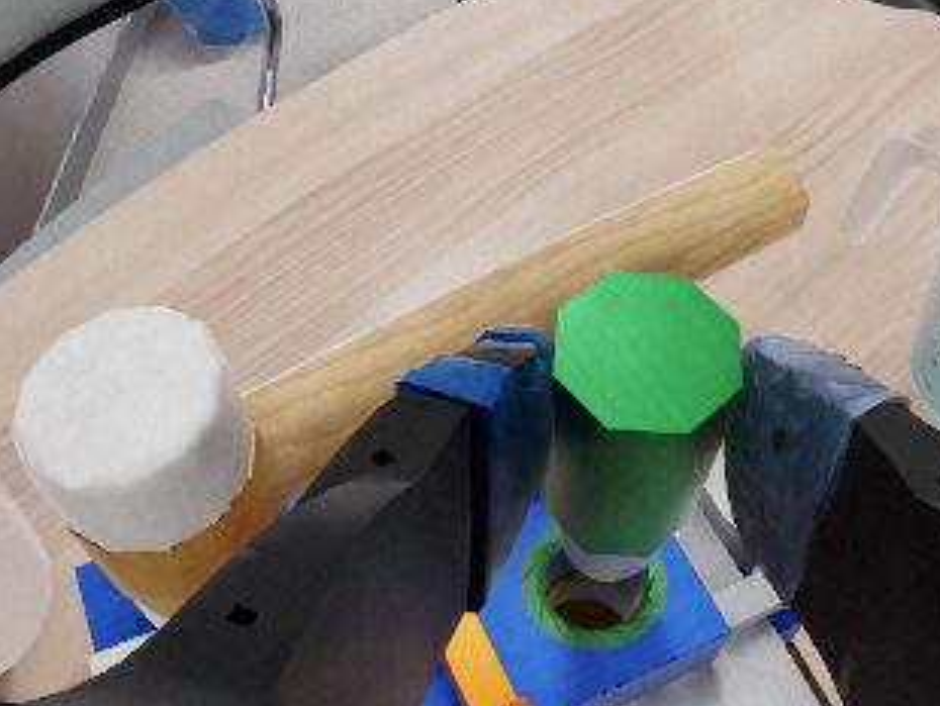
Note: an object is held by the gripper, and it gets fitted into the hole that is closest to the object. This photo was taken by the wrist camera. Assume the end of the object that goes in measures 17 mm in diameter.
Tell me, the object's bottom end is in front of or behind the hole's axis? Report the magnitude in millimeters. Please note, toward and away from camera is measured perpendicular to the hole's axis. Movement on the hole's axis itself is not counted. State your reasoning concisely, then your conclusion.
Leading end at (607, 543), hole at (594, 580)
Gap along the axis ≈ 9.8 mm
Pushed straight in, it lands at (603, 566)
Its miss has a component of 15.3 px away from the viewer
Scale that way ≈ 4.94 px/mm
Offset = 15.3 / 4.94 = 3.1 mm
Answer: Behind, 3.1 mm
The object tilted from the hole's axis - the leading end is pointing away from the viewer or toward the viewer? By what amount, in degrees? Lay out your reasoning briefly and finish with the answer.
If it were straight, the object would be seen about 27° from end-on
It's seen about 21° from end-on
Its upper end leans 27 - 21 = 6° toward the viewer, so its leading end points away from the viewer
Answer: Away, 6°
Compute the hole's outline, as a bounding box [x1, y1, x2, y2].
[540, 532, 647, 630]
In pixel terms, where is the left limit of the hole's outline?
(540, 571)
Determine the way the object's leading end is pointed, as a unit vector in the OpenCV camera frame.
[0.01, 0.43, 0.90]
